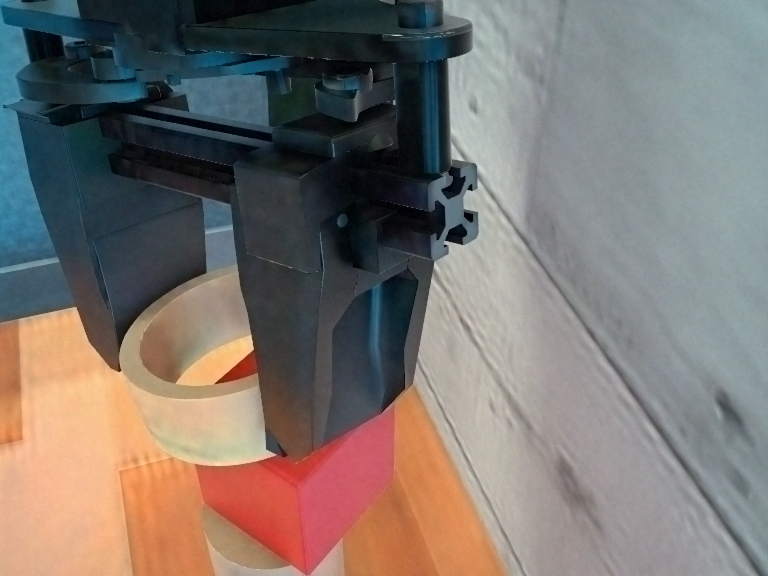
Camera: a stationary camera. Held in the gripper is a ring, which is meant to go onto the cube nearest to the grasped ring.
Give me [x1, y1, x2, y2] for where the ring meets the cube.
[80, 126, 530, 576]
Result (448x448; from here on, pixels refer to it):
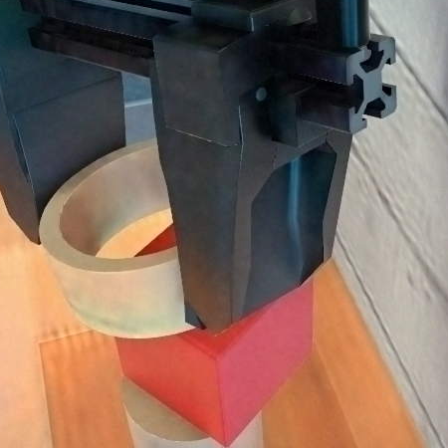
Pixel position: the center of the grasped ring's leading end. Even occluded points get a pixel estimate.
[173, 259]
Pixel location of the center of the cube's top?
[209, 270]
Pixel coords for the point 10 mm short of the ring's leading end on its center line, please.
[159, 216]
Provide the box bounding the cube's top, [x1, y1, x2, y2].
[99, 194, 316, 361]
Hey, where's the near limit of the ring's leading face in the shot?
[178, 334]
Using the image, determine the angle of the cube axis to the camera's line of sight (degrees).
41
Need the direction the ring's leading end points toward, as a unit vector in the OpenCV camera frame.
[0.19, 0.82, 0.54]
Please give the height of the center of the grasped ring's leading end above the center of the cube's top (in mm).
5.5
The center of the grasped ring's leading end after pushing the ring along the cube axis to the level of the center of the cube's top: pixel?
[176, 278]
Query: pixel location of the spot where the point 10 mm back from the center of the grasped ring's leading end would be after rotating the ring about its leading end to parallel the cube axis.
[168, 222]
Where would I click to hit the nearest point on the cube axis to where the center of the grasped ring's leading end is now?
[207, 251]
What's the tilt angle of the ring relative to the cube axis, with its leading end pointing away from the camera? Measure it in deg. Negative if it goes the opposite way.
-11
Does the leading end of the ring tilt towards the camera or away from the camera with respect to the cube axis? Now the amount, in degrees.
11 deg towards
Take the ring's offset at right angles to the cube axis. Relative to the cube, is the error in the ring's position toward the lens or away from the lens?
Toward the lens
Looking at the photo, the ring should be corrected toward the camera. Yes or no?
No
